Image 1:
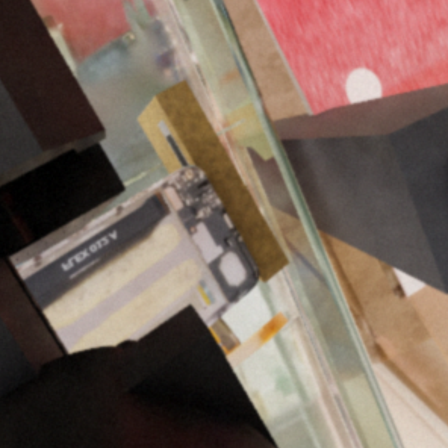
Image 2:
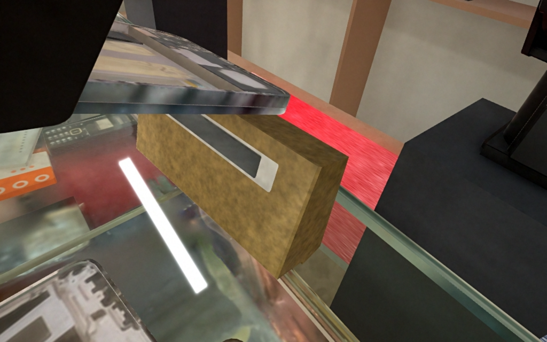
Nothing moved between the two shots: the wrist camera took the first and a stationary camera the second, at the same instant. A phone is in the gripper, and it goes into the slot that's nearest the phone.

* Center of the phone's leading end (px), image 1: (228, 219)
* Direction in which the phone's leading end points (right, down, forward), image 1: [0.79, -0.49, 0.37]
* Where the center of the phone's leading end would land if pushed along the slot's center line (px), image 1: (236, 214)
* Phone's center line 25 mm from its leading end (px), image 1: (189, 249)
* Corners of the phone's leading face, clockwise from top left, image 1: (196, 167), (201, 165), (261, 272), (254, 270)
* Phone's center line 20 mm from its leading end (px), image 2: (183, 63)
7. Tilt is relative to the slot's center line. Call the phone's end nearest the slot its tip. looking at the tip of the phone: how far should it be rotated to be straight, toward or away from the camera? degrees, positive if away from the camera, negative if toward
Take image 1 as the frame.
-5°
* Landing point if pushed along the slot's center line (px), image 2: (239, 70)
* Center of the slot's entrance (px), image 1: (199, 189)
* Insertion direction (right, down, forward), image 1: [0.81, -0.51, 0.29]
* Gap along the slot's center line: 5.1 mm
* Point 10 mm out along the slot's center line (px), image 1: (185, 198)
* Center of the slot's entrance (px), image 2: (202, 128)
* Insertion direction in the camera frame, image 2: [0.65, -0.22, 0.73]
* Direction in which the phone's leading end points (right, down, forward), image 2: [0.63, -0.14, 0.76]
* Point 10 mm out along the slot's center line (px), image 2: (183, 130)
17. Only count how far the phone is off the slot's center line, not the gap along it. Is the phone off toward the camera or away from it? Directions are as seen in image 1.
toward
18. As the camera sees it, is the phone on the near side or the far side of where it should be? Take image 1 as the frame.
the near side
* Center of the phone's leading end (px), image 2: (229, 70)
